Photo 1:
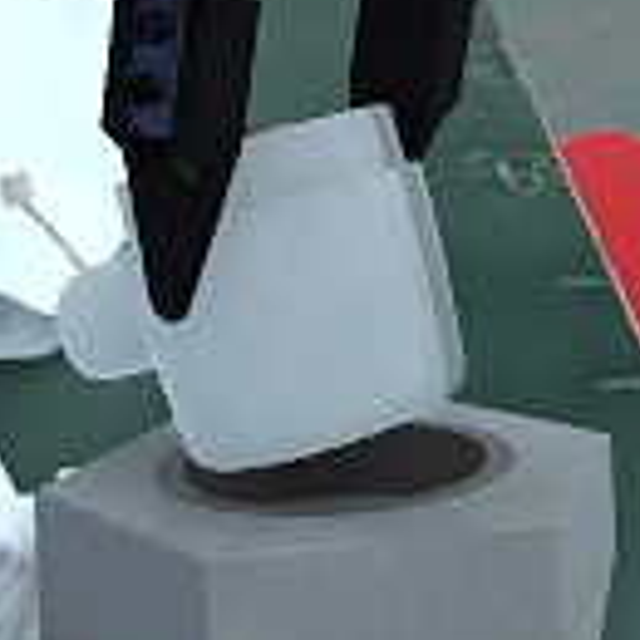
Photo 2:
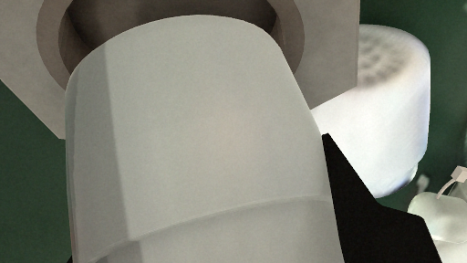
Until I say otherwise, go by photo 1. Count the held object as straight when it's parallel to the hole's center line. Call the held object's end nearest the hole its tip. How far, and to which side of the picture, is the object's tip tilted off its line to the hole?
14° to the right
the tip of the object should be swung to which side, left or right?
left
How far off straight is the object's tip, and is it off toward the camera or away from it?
4°, toward the camera
